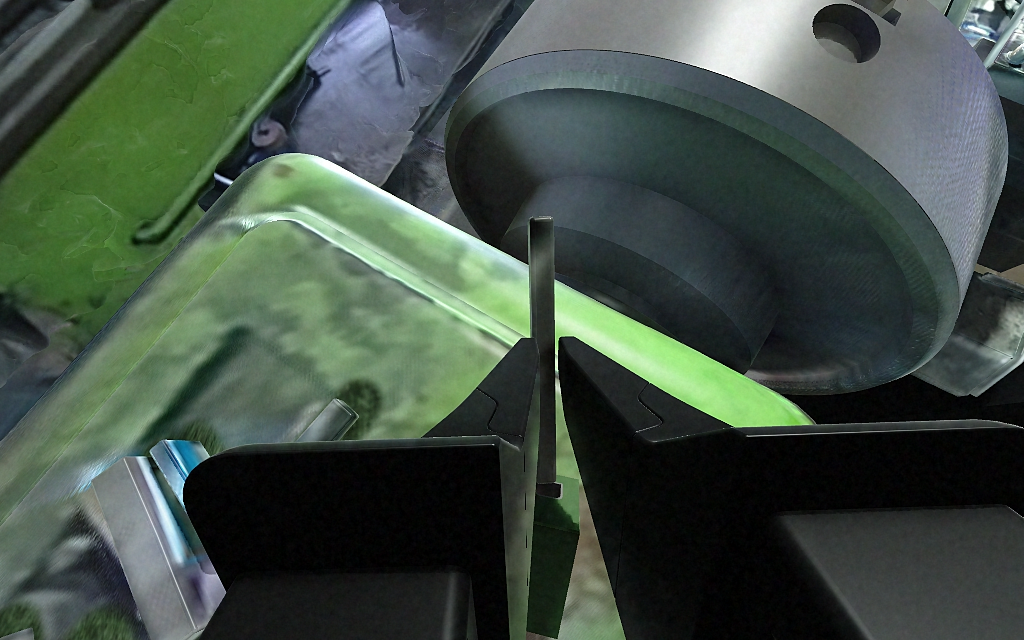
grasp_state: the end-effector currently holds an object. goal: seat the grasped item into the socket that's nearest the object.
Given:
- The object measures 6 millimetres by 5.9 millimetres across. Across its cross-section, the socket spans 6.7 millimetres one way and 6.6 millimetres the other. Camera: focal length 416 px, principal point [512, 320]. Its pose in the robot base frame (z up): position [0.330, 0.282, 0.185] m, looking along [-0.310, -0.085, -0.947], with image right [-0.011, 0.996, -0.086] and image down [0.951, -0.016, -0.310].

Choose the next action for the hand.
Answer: Tilt the object's back end 10° to the right and 2° further from the camera, pivoting on its leading end. Turn it 12° clockwise, as seen from its back end. Shift the object 1 mm to the right and 3 mm nearer to the camera. Then push it straight in.
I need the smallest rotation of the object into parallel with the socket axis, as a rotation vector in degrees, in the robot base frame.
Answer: [-5, -1, -9]
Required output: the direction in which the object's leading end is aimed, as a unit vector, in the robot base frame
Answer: [0.85, 0.00, -0.53]
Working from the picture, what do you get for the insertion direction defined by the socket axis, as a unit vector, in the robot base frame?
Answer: [0.85, -0.18, -0.50]
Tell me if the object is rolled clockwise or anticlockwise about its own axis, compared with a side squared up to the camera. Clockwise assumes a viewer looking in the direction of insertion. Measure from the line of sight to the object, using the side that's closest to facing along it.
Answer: anticlockwise
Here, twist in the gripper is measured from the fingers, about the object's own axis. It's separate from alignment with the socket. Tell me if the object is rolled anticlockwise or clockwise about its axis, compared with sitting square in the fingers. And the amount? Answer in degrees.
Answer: anticlockwise, 3°
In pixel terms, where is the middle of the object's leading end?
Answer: [545, 478]
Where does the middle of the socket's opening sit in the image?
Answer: [548, 488]
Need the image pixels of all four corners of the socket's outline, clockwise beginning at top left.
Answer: [537, 479], [561, 484], [560, 498], [535, 493]
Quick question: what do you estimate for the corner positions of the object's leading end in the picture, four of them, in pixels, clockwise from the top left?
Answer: [533, 473], [553, 472], [557, 484], [536, 486]
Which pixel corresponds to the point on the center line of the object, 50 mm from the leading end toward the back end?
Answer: [542, 309]
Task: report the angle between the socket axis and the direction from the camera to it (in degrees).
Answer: 56°
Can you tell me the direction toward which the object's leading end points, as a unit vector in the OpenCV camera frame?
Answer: [0.03, 0.97, 0.24]
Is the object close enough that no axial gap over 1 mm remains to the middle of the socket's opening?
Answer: yes
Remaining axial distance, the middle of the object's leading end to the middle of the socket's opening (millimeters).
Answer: 1 mm
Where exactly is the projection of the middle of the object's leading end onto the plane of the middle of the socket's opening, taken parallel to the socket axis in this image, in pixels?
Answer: [544, 480]
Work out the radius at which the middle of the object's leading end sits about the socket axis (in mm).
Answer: 4 mm
